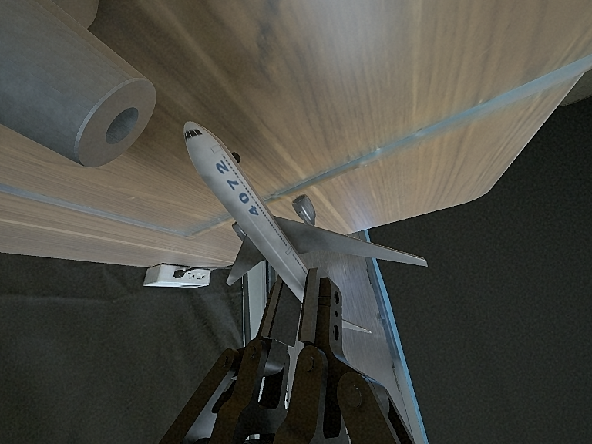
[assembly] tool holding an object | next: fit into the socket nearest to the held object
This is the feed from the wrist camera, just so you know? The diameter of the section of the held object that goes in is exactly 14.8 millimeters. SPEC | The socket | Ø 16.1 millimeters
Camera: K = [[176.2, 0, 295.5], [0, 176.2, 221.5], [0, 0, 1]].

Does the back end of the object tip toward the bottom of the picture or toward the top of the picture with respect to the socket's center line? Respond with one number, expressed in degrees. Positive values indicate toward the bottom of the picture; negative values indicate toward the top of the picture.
21
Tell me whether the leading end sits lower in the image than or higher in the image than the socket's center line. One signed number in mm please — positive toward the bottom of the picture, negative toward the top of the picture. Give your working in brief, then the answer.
Leading end at (186, 121), socket at (123, 126)
Gap along the axis ≈ 14.0 mm
Pushed straight in, it lands at (147, 90)
Its miss has a component of 43.0 px toward the top of the picture
Scale that way ≈ 2.78 px/mm
Offset = 43.0 / 2.78 = 15.5 mm
=> -15.5
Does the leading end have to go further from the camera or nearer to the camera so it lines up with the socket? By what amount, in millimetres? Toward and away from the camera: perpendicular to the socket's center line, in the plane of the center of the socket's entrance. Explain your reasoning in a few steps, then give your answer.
Leading end at (186, 121), socket at (123, 126)
Gap along the axis ≈ 14.0 mm
Pushed straight in, it lands at (147, 90)
Its miss has a component of 1.8 px nearer to the camera
Scale that way ≈ 1.3 px/mm
Offset = 1.8 / 1.3 = 1.4 mm
=> Further, 1.4 mm
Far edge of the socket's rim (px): (131, 129)
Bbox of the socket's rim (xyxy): [105, 107, 138, 144]
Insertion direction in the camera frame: [-0.70, -0.51, -0.50]
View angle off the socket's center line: 72°
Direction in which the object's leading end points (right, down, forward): [-0.48, -0.79, -0.39]
